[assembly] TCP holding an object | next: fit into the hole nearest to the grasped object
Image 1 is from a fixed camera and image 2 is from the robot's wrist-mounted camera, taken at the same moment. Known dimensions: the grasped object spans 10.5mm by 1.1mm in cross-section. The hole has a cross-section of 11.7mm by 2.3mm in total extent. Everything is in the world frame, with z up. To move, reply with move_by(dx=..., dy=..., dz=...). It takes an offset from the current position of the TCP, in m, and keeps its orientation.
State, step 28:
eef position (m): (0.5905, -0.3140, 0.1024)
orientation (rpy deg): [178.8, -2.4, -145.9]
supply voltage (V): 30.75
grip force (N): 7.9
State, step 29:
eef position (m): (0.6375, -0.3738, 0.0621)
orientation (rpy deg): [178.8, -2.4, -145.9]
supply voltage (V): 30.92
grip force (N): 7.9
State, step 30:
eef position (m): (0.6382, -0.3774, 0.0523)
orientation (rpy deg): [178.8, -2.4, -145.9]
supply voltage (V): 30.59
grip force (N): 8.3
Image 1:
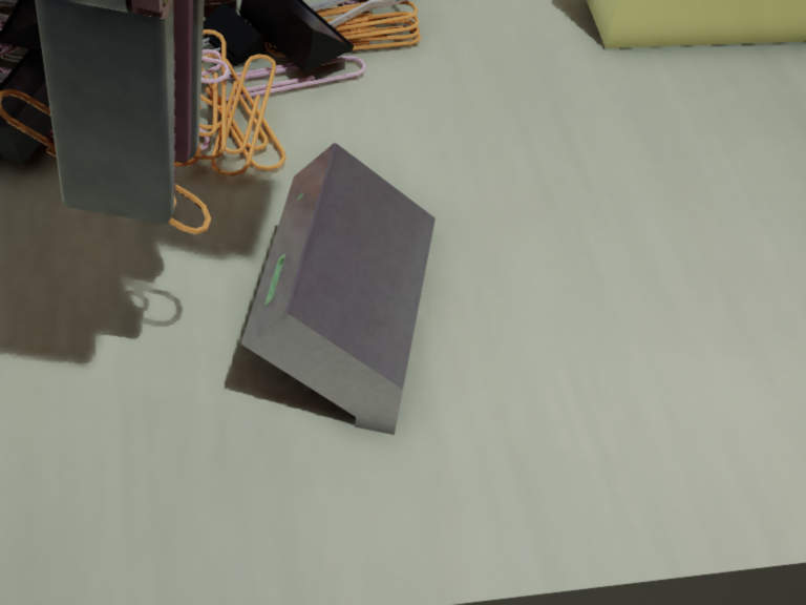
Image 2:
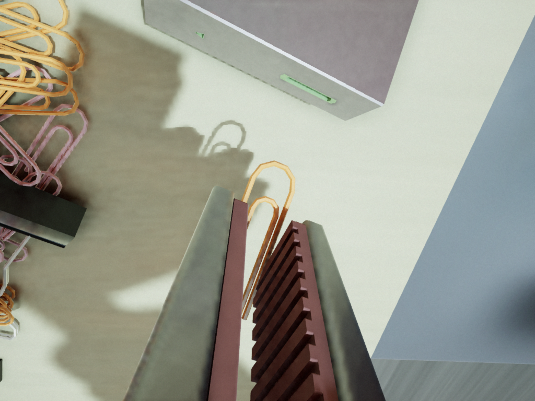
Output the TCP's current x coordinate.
0.6382 m

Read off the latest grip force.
8.3 N

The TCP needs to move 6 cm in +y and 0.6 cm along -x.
move_by(dx=-0.0060, dy=0.0600, dz=0.0000)
